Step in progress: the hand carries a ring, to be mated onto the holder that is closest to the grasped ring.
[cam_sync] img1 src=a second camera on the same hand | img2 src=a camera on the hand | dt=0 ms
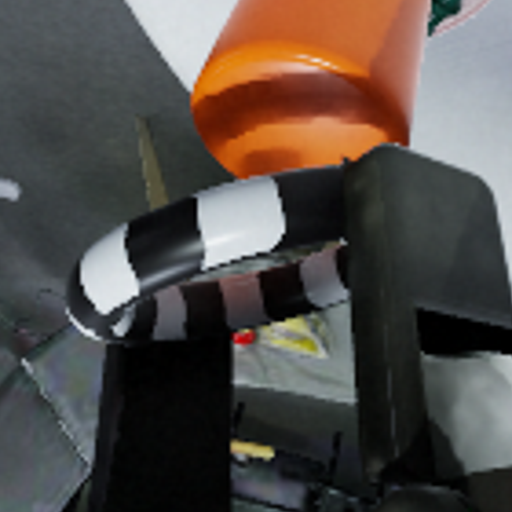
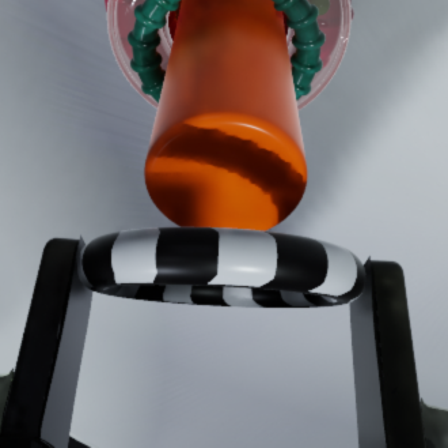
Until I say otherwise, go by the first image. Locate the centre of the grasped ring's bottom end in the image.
[263, 230]
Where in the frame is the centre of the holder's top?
[294, 138]
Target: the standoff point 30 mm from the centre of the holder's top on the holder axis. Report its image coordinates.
[247, 282]
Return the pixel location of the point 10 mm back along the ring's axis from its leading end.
[276, 292]
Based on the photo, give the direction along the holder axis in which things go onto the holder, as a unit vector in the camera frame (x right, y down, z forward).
[0.20, -0.66, 0.72]
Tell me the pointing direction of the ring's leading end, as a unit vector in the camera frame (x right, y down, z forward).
[-0.24, -0.87, 0.43]
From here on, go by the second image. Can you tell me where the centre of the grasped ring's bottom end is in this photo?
[223, 249]
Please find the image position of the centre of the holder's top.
[225, 186]
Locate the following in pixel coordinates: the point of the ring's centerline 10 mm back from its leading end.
[220, 296]
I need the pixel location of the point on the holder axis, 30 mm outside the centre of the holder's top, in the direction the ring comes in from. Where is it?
[222, 285]
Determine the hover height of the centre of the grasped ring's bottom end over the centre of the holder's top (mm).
20.4
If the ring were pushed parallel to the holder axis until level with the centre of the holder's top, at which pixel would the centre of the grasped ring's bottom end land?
[225, 185]
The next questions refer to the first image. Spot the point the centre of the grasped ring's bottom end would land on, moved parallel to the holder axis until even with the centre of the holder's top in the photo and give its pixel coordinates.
[293, 137]
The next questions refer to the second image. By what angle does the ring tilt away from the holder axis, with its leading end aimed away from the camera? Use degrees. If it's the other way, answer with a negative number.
-33
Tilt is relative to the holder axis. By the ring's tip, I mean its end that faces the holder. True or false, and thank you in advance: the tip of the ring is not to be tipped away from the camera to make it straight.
False
